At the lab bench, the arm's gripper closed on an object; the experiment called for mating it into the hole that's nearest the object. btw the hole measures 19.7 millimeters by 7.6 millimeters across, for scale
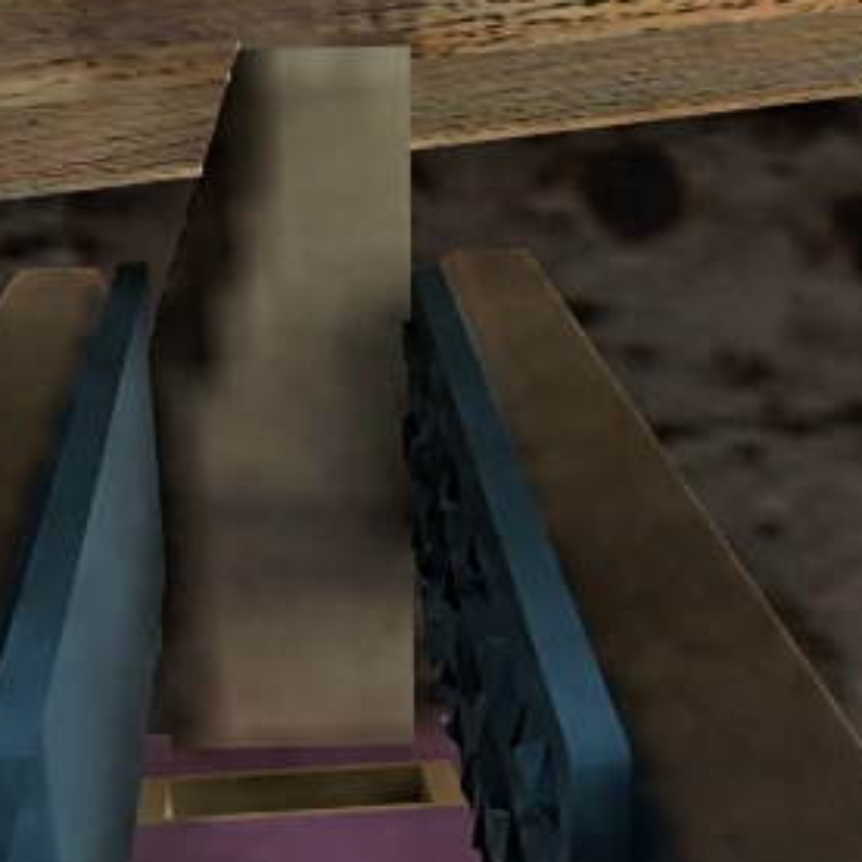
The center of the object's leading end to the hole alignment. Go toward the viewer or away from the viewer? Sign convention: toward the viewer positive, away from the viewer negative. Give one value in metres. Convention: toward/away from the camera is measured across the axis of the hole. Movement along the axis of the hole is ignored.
0.0007
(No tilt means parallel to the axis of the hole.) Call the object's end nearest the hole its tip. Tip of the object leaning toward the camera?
No
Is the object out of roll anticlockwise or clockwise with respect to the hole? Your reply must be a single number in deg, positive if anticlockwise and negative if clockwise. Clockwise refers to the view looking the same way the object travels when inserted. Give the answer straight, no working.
-2
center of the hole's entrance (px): (296, 791)
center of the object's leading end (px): (291, 723)
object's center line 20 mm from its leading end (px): (281, 486)
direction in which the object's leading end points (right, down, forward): [0.05, 0.89, 0.46]
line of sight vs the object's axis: 54 degrees
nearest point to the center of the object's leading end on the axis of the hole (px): (292, 727)
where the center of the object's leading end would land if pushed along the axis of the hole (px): (295, 787)
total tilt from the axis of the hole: 17 degrees
